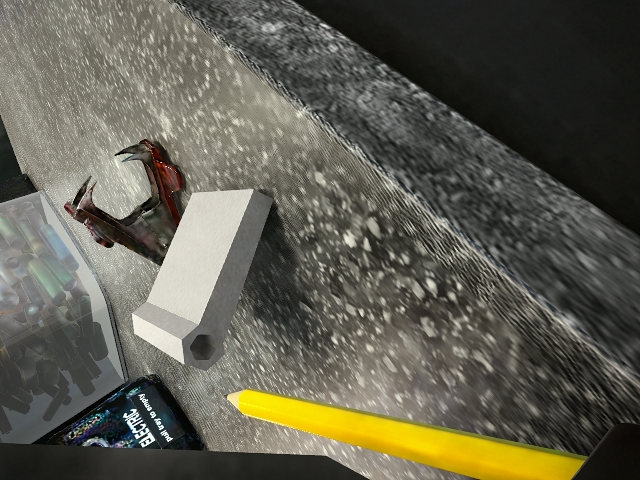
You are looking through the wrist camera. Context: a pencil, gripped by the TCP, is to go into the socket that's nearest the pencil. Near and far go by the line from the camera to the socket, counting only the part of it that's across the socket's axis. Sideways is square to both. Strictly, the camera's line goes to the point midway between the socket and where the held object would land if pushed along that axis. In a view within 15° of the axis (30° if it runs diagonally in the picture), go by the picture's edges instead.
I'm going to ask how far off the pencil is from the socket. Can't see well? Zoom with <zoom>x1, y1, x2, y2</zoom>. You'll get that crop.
<zoom>110, 280, 300, 470</zoom>
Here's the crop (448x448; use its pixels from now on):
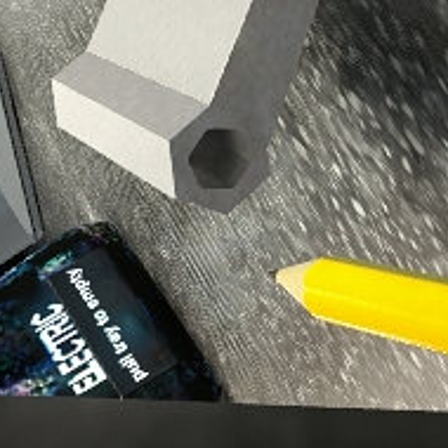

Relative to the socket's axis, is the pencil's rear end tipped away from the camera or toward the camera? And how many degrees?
away, 2.4°

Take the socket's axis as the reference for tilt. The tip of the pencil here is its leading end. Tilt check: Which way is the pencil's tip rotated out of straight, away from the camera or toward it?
The tip is rotated 2.4° toward the camera.

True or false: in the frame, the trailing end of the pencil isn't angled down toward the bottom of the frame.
True

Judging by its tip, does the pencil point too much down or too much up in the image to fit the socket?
down
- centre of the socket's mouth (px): (220,158)
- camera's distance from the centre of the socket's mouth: 21.0 cm
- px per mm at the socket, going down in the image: 7.7
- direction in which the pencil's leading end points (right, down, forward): [-0.61, 0.07, 0.79]
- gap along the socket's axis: 25.0 mm
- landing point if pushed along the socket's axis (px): (197,226)
